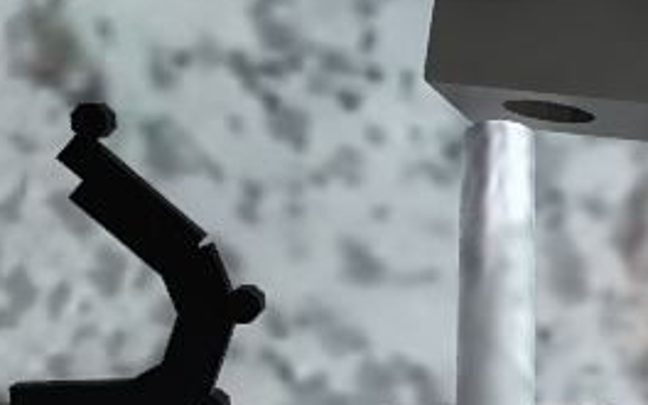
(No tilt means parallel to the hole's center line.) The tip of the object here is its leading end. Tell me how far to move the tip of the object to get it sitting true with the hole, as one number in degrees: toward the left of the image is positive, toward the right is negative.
-7°
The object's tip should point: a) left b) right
b
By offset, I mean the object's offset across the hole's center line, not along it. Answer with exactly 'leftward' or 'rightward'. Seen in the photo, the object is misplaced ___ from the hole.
leftward
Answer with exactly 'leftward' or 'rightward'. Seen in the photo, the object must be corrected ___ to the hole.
rightward
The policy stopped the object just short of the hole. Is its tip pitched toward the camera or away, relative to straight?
Its tip is pitched away from the camera.
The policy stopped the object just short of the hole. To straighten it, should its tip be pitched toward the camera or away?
Its tip should be pitched toward the camera.
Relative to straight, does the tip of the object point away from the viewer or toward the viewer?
away
